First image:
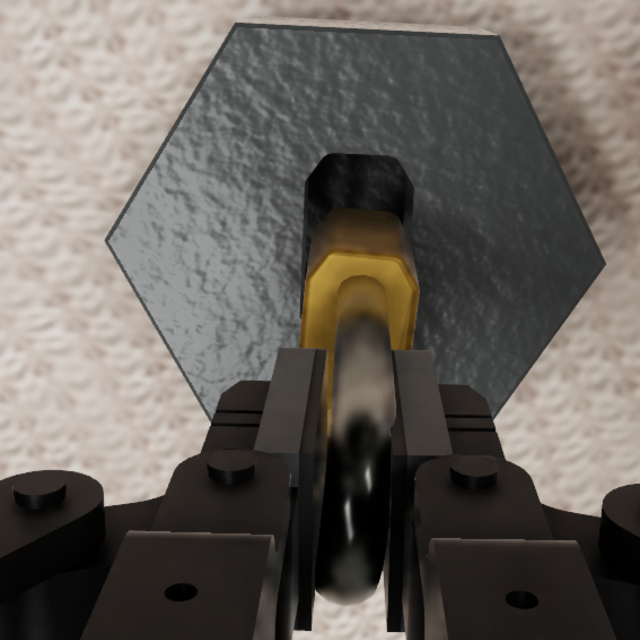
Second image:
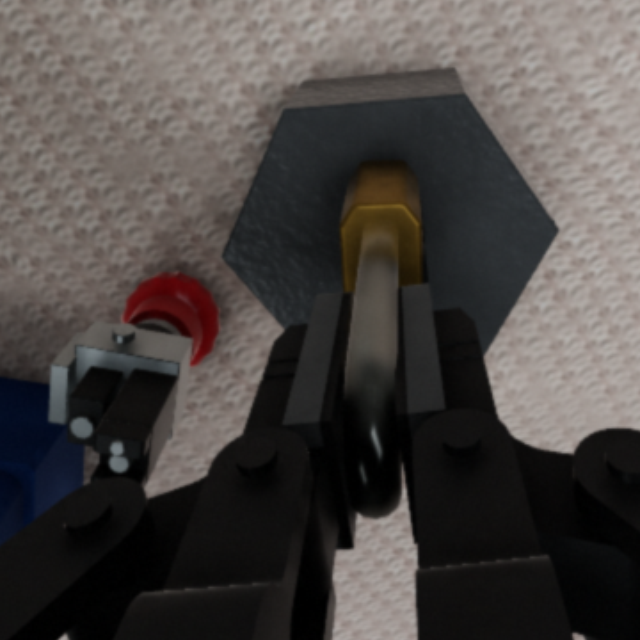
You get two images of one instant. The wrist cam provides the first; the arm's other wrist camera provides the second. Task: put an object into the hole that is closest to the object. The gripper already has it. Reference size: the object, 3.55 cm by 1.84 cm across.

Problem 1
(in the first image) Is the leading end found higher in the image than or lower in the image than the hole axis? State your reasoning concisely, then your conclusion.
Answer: Leading end at (354, 299), hole at (356, 253)
Gap along the axis ≈ 2.4 mm
Pushed straight in, it lands at (354, 296)
Its miss has a component of 43.0 px toward the bottom of the picture
Scale that way ≈ 5.09 px/mm
Offset = 43.0 / 5.09 = 8.4 mm
Answer: Lower
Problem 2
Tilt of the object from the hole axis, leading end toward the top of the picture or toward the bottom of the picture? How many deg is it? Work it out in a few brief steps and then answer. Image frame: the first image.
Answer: Leading end at (354, 299)
50 mm back along its center line: (354, 402)
If it were straight, that would be at (356, 395)
The difference has a component of 6.9 px toward the bottom of the picture
At about 6.44 px/mm, that's 6.9 / 6.44 = 1.1 mm
Its tail end leans asin(1.1 / 50) = 1° that way, so its leading end points toward the top of the picture
Answer: Up, 1°
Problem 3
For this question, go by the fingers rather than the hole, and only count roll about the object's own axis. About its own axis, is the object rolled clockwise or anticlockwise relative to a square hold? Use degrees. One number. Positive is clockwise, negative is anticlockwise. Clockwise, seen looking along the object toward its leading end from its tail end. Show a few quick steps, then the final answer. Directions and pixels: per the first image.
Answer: Across its leading end, its midline runs from (306, 294) to (402, 304)
Square in the fingers, that would run from (306, 298) to (403, 300)
So it's rolled about 5° clockwise
Answer: 5
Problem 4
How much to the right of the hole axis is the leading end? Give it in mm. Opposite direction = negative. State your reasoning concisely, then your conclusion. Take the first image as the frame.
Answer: Leading end at (354, 299), hole at (356, 253)
Gap along the axis ≈ 2.4 mm
Pushed straight in, it lands at (354, 296)
Its miss has a component of 1.4 px to the left
Scale that way ≈ 5.25 px/mm
Offset = 1.4 / 5.25 = 0.3 mm
Answer: -0.3
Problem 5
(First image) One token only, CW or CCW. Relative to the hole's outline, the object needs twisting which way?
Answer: CCW
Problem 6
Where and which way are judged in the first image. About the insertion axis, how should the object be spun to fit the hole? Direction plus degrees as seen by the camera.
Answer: CCW 3°
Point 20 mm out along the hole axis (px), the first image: (356, 280)
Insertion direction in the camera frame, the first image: [0.00, -0.26, 0.97]
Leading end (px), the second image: (385, 221)
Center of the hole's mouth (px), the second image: (388, 244)
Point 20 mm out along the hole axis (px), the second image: (387, 281)
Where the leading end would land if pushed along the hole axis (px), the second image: (385, 217)
